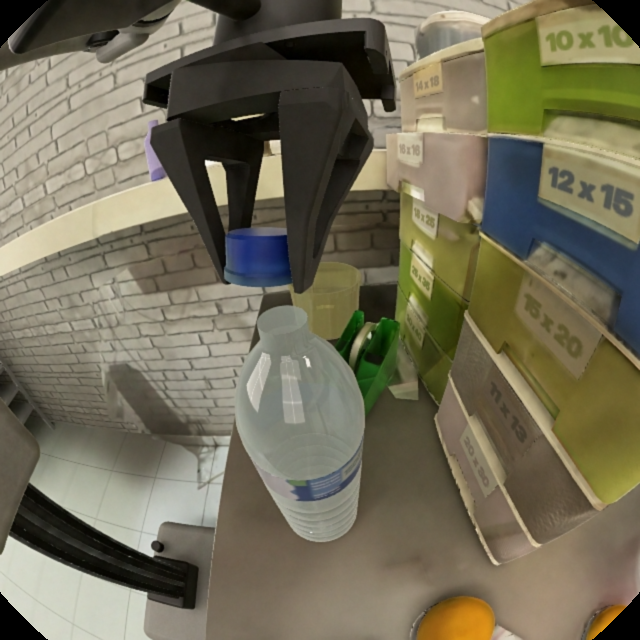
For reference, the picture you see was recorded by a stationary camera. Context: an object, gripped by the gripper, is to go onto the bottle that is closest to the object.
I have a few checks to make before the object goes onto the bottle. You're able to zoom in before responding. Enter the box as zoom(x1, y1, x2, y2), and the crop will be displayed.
zoom(180, 190, 390, 400)
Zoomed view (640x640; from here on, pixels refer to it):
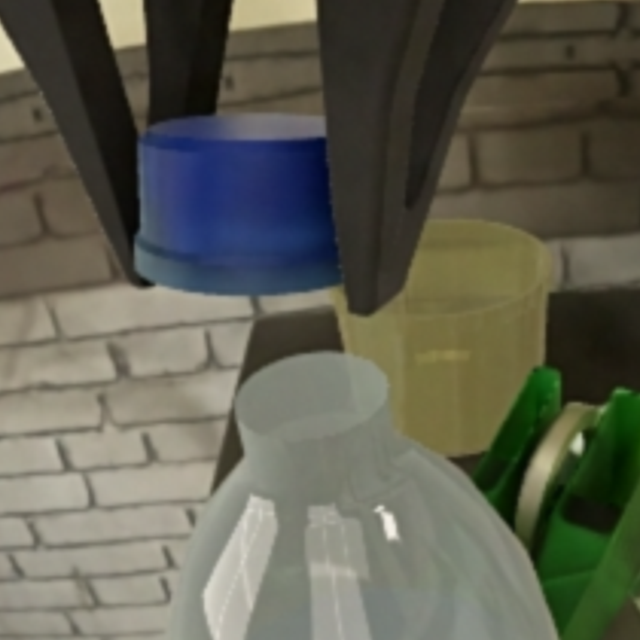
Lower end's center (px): (254, 259)
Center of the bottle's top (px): (310, 392)
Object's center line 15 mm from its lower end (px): (254, 159)
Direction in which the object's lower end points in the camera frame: [-0.06, 0.91, 0.41]
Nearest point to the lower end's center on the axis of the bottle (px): (285, 247)
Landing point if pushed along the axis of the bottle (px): (282, 405)

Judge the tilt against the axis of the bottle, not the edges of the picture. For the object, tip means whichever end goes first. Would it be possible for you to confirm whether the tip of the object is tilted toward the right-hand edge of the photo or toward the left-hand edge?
It is tilted toward the left-hand edge.

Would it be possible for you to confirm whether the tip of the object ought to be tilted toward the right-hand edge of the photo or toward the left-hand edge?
It ought to be tilted toward the right-hand edge.

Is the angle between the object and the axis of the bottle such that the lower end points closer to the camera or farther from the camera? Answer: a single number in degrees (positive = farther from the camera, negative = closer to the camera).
-7.9

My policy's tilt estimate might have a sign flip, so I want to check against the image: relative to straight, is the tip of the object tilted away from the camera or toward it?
The tip is tilted toward the camera.

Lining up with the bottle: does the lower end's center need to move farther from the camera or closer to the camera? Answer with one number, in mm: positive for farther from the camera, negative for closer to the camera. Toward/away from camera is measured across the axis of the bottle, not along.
2.2
